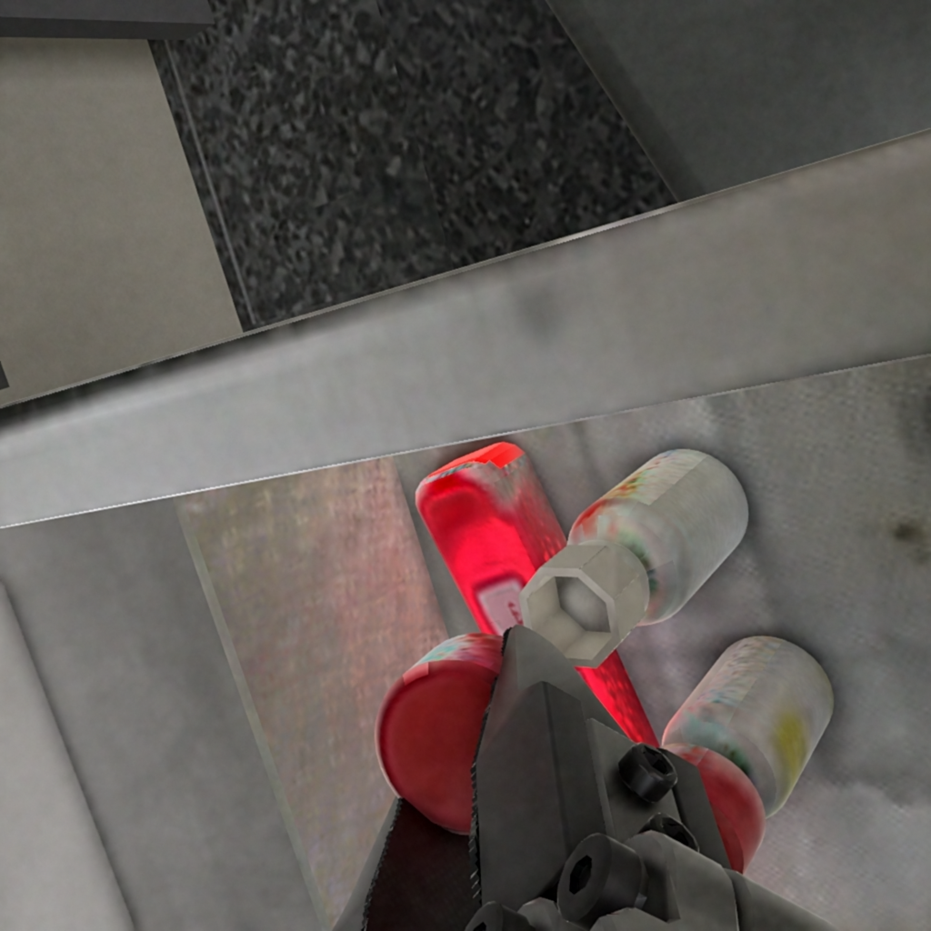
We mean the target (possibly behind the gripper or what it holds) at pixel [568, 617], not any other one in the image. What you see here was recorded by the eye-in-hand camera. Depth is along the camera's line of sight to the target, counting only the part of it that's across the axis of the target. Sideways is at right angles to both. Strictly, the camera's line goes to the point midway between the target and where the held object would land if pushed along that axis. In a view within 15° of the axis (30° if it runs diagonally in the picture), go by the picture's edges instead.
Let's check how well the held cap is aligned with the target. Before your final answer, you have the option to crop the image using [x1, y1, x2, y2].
[300, 480, 720, 900]
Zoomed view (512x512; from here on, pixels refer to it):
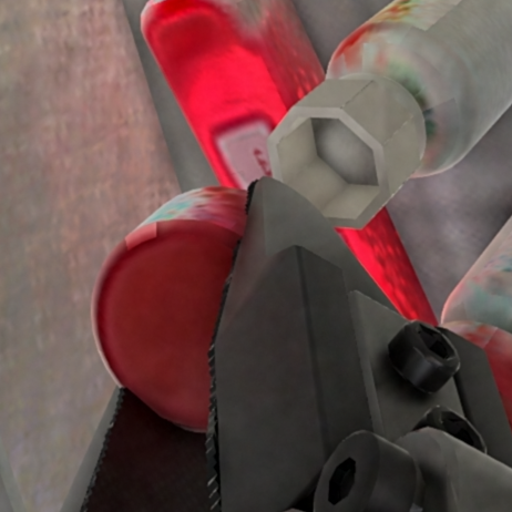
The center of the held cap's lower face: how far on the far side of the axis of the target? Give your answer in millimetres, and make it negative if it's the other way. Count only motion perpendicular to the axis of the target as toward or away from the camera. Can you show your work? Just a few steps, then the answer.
Leading end at (230, 285), target at (327, 167)
Gap along the axis ≈ 28.4 mm
Pushed straight on, it lands at (341, 177)
Its miss has a component of 3.6 px nearer to the camera
Scale that way ≈ 6.28 px/mm
Offset = 3.6 / 6.28 = 0.6 mm
Answer: -0.6
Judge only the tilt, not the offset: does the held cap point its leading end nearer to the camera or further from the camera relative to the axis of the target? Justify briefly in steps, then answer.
If it were straight, the held cap would be seen about 43° from end-on
It's seen about 28° from end-on
Its rear end leans 43 - 28 = 15° nearer to the camera, so its leading end points further from the camera
Answer: Further
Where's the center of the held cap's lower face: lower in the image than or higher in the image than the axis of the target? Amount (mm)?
Lower, 2.1 mm
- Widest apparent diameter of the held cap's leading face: 211 px
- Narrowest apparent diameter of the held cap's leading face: 185 px
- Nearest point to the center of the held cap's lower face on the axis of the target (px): (214, 273)
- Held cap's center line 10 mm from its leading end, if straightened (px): (182, 331)
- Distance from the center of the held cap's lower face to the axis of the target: 2.2 mm
